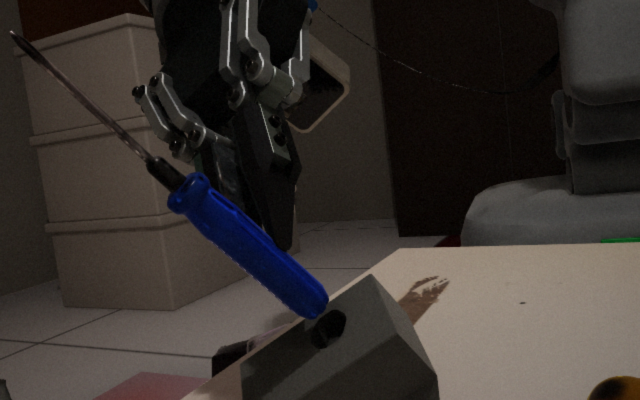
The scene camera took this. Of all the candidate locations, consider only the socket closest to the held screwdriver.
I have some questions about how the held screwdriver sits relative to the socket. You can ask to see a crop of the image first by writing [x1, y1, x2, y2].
[190, 200, 350, 360]
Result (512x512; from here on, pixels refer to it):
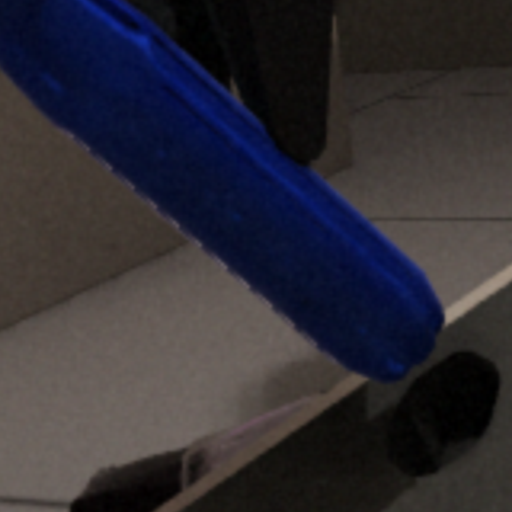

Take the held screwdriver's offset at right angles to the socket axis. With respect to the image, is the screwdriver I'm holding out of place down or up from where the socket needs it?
up

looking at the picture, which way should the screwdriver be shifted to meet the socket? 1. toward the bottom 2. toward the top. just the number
1

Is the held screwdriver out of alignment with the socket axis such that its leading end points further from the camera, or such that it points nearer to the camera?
Nearer

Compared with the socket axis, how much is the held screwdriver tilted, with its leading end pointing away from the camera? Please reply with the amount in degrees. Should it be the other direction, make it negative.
-9
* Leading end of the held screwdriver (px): (414, 347)
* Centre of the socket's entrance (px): (442, 412)
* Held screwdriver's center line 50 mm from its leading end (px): (94, 62)
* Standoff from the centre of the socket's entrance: 0.8 cm
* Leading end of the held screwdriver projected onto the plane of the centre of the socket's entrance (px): (456, 389)
